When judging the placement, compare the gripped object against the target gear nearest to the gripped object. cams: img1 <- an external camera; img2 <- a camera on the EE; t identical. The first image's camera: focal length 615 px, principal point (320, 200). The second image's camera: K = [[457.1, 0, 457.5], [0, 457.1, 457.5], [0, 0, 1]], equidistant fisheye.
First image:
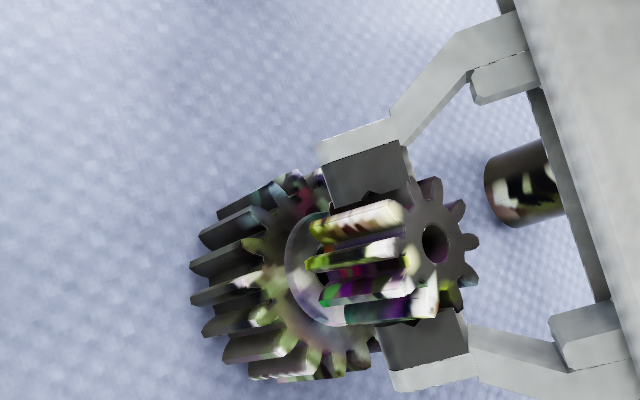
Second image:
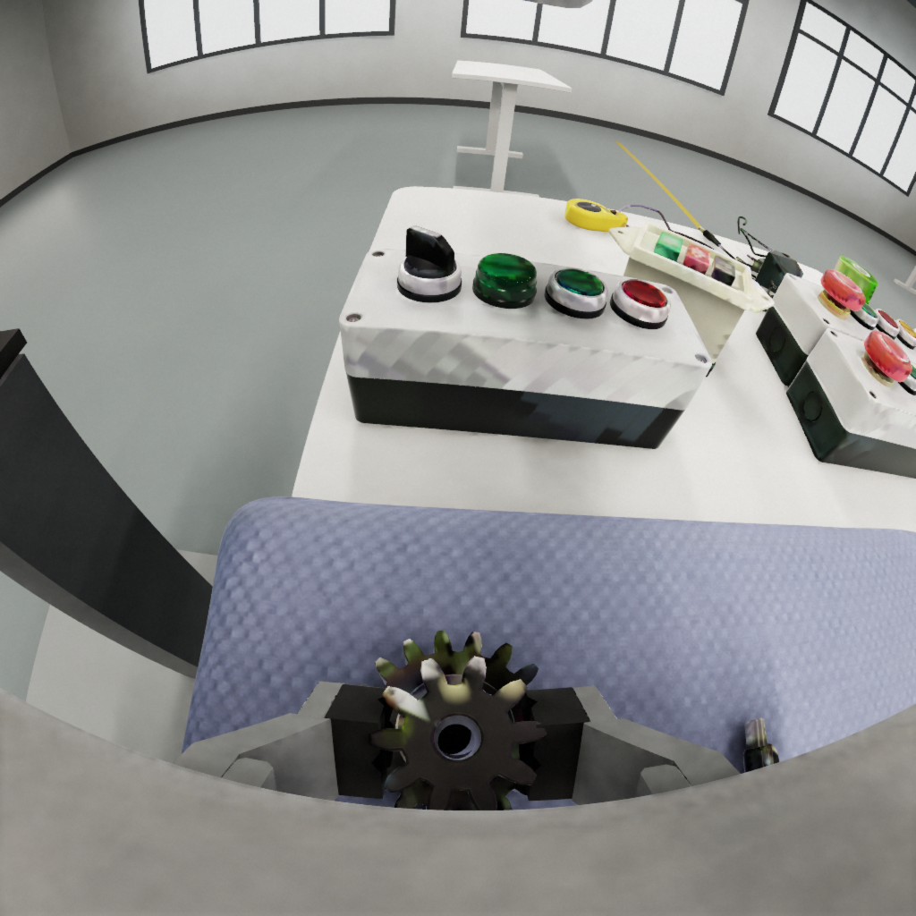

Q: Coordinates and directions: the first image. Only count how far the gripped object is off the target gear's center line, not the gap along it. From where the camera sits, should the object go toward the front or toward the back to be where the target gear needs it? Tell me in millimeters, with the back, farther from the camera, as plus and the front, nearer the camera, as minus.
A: -2.7 mm
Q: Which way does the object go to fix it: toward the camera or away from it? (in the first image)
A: Toward the camera, 2.7 mm.
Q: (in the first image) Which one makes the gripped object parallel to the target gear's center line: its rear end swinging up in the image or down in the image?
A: Up
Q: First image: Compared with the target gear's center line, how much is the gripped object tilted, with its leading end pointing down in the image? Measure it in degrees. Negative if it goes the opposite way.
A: -3.6
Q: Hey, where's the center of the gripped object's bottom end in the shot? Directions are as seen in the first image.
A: (353, 261)
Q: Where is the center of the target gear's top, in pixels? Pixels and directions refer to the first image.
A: (336, 266)
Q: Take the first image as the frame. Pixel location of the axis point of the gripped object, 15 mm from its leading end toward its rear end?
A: (400, 251)
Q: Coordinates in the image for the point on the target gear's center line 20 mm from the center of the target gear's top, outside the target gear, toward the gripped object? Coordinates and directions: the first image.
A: (396, 248)
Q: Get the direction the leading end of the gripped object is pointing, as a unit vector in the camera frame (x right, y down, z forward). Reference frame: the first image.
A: [-0.63, 0.21, 0.75]
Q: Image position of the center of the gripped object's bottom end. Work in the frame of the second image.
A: (456, 741)
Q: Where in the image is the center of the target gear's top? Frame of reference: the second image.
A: (456, 730)
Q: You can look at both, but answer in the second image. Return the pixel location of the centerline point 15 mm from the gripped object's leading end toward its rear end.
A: (456, 739)
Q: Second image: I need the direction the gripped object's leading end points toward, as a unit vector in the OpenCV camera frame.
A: [-0.01, 0.60, 0.80]
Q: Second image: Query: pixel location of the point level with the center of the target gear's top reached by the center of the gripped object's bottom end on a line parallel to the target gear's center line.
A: (455, 741)
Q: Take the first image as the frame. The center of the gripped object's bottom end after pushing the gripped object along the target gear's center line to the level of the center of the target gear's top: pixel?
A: (345, 263)
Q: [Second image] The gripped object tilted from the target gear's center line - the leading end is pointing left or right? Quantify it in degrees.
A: 3.6° right
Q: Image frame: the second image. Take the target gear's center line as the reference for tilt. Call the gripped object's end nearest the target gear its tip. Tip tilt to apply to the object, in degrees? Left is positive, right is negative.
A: +3.6°
